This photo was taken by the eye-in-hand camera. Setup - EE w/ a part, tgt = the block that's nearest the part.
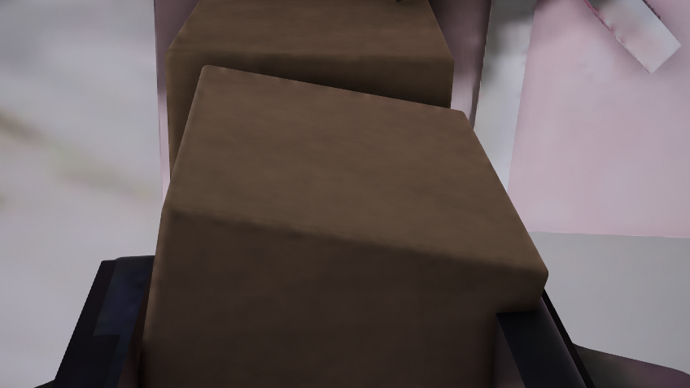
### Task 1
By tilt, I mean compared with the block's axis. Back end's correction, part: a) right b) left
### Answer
b
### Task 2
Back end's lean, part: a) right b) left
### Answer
a
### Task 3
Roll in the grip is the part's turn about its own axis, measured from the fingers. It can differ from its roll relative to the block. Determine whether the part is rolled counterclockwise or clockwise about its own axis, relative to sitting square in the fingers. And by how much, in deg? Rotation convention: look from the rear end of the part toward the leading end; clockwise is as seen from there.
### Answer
Clockwise, 15°
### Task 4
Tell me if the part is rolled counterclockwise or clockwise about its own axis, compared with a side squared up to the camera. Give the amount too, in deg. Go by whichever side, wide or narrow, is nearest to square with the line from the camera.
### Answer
Clockwise, 14°
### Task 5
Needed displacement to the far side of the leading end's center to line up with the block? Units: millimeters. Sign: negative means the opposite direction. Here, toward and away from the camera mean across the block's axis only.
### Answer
1
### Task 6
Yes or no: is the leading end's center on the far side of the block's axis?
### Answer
No
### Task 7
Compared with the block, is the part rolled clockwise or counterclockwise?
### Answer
Clockwise
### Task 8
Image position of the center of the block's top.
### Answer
[305, 198]
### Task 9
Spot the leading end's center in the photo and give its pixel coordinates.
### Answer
[305, 222]
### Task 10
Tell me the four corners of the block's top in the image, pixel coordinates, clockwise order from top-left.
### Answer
[162, 49], [457, 57], [432, 329], [173, 319]
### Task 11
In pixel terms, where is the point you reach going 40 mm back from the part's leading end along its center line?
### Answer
[312, 375]
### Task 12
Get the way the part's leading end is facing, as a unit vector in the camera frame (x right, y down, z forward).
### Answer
[0.00, -0.40, 0.92]
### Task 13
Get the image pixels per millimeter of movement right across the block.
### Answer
5.6
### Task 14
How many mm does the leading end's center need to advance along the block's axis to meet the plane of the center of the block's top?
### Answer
11 mm
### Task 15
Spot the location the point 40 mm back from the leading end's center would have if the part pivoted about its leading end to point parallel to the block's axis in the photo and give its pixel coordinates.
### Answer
[294, 371]
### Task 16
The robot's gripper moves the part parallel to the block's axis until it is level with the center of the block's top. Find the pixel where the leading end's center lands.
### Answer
[307, 194]
